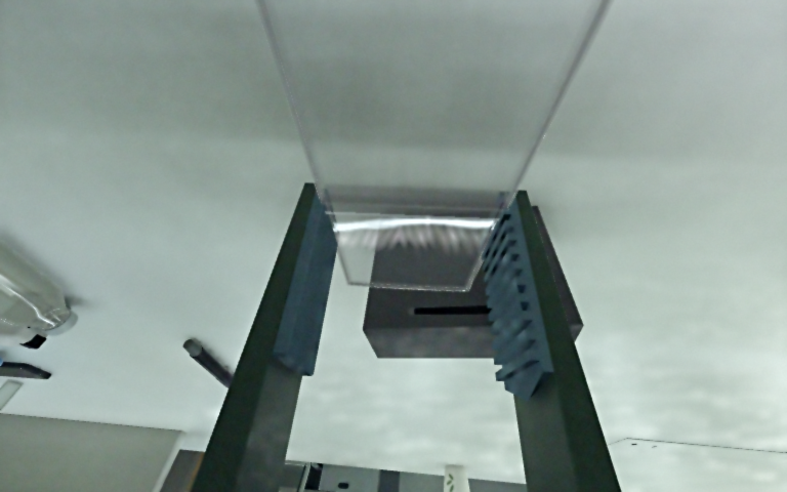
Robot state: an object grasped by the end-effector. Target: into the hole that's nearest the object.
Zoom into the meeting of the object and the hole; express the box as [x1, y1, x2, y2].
[220, 0, 690, 470]
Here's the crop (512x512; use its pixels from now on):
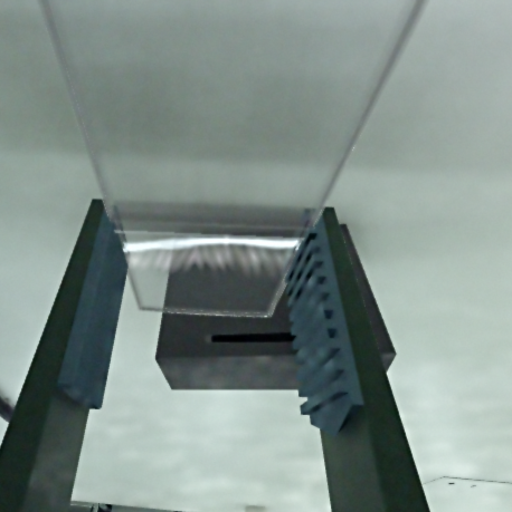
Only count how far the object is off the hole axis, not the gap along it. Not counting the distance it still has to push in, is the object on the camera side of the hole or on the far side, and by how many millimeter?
On the far side, 9.0 mm.
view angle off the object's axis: 23.4°
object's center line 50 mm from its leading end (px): [210, 235]
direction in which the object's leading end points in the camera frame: [0.01, 0.52, 0.86]
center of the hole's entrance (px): [281, 337]
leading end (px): [204, 313]
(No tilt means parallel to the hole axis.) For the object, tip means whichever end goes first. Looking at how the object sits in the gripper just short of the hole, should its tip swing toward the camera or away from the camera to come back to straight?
Its tip should swing 12.9° toward the camera.
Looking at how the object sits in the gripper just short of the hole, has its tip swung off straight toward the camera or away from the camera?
Its tip has swung 12.9° away from the camera.
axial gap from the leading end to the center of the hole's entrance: 8.1 mm
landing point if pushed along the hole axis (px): [207, 324]
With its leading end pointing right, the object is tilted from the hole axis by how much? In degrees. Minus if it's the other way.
-10.0
